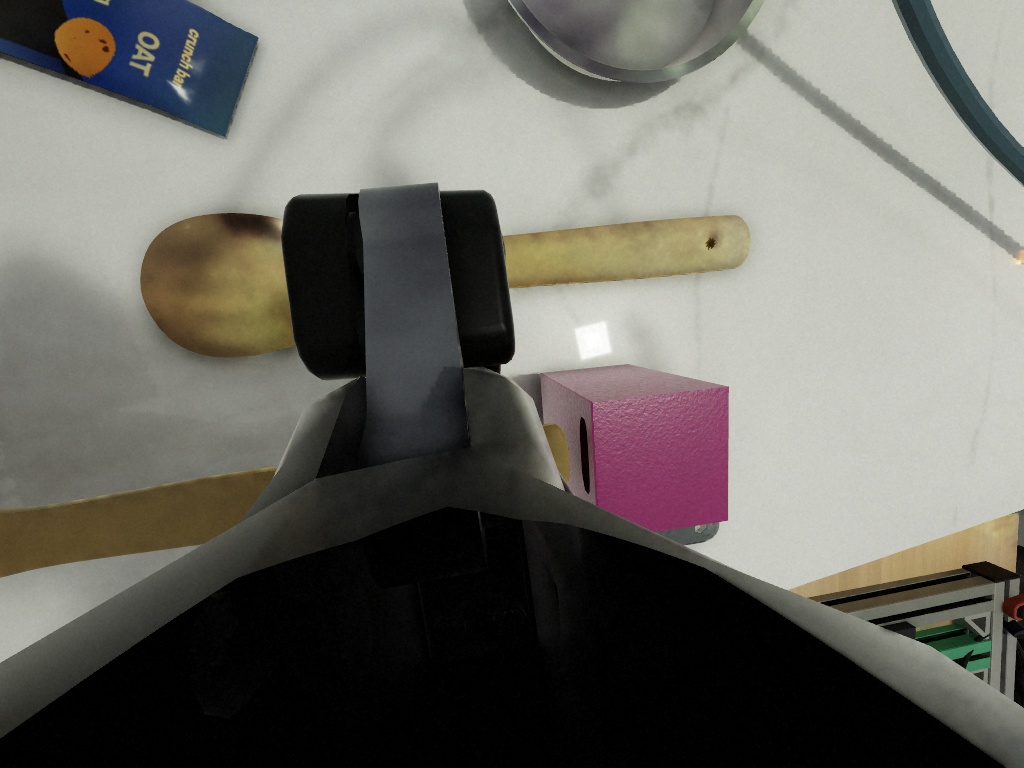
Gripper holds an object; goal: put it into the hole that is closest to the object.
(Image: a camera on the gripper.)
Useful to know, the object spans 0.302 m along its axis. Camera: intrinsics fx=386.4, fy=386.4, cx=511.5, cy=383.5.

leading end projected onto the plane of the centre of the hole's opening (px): (581, 454)
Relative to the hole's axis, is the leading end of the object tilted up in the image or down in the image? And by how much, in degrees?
1° up
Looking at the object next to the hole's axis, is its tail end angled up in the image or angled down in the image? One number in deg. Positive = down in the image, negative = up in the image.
1
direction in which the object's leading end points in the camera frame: [0.99, -0.13, 0.09]
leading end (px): (568, 455)
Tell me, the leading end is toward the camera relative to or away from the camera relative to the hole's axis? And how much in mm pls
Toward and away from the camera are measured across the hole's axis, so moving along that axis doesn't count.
3 mm away
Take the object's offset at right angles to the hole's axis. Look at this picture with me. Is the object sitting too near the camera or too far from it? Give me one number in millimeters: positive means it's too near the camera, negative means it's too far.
-3 mm
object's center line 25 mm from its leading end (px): (499, 466)
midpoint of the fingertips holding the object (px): (471, 460)
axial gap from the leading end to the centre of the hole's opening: 5 mm
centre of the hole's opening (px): (584, 455)
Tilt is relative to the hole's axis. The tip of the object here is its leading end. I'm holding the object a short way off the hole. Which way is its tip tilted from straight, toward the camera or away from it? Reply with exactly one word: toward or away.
toward
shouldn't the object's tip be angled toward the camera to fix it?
no
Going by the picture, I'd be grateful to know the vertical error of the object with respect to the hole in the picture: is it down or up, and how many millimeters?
Up, 1 mm
